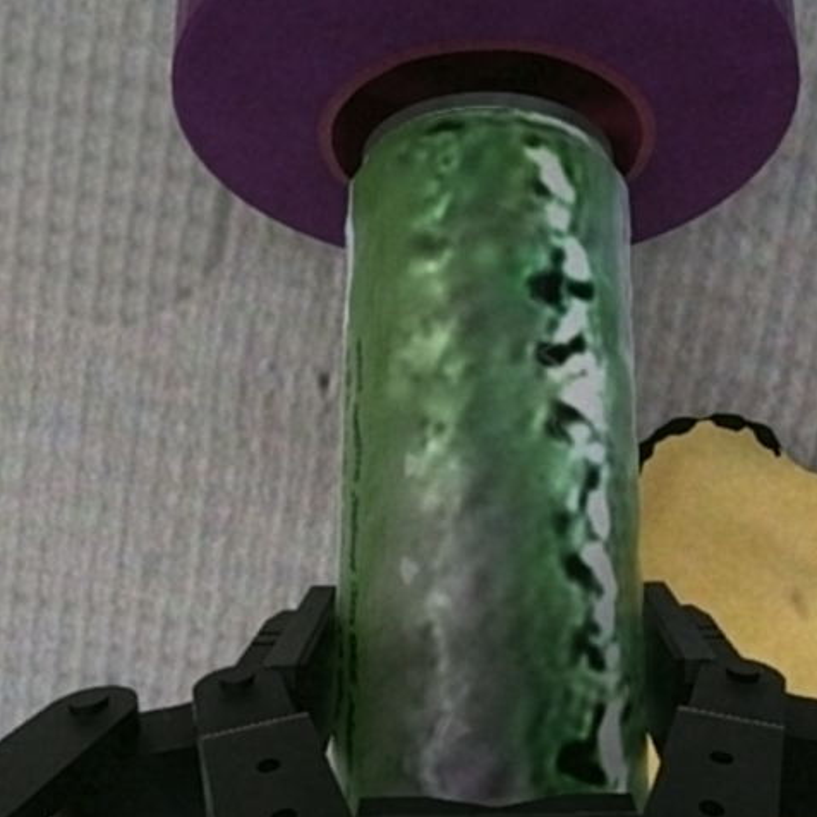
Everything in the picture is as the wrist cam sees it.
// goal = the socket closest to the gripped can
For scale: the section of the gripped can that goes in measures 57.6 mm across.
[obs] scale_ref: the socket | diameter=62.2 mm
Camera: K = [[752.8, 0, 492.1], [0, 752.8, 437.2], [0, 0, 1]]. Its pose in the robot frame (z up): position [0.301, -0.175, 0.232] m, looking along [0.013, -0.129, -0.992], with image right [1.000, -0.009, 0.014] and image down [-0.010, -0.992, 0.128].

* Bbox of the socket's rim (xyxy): [332, 49, 642, 224]
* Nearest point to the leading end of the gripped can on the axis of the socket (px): (487, 156)
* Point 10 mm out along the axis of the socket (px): (487, 199)

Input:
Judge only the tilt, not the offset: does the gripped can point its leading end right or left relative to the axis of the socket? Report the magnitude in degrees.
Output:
0 degrees

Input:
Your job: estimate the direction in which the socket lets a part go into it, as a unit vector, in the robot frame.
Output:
[0.00, 0.95, -0.30]

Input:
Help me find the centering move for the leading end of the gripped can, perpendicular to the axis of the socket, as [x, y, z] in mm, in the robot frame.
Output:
[-0.1, 1.3, 4.2]
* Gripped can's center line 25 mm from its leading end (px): (488, 282)

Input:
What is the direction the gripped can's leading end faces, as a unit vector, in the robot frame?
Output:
[0.01, 0.95, -0.30]
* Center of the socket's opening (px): (487, 154)

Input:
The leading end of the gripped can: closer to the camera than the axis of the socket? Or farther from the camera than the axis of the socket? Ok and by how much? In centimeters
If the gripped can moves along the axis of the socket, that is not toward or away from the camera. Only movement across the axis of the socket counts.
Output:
0.4 cm farther

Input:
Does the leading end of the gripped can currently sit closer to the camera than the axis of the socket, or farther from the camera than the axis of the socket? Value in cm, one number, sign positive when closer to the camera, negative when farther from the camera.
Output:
-0.4
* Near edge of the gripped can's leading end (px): (486, 90)
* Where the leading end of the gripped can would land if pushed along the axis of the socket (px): (487, 165)
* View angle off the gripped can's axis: 60 degrees
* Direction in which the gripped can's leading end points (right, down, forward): [0.00, -0.99, 0.17]
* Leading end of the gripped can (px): (487, 168)
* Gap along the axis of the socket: 0.1 cm
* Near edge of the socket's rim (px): (485, 48)

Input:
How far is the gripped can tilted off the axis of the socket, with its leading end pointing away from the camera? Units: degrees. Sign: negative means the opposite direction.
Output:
0

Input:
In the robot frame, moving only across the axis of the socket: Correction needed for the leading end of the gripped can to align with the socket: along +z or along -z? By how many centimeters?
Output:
0.4 cm +z
